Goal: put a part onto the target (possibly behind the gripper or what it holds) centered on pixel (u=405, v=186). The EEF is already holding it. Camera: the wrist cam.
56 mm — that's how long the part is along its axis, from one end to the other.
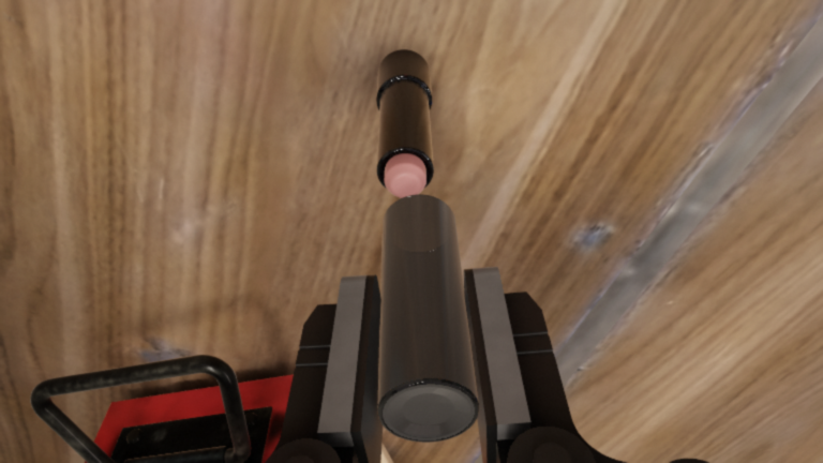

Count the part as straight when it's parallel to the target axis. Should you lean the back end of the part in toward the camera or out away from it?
away

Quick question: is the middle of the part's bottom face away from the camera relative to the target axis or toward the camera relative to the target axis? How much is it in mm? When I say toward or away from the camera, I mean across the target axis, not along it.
Away, 2.1 mm

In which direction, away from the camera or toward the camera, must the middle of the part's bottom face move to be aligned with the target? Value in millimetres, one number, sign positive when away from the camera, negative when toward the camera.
-2.1
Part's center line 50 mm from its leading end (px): [426, 384]
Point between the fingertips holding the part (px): [424, 327]
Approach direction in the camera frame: [-0.02, -0.65, 0.76]
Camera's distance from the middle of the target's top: 15.7 cm
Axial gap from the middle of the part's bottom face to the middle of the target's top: 13.5 mm
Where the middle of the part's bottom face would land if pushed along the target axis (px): [417, 192]
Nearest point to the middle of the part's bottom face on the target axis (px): [406, 218]
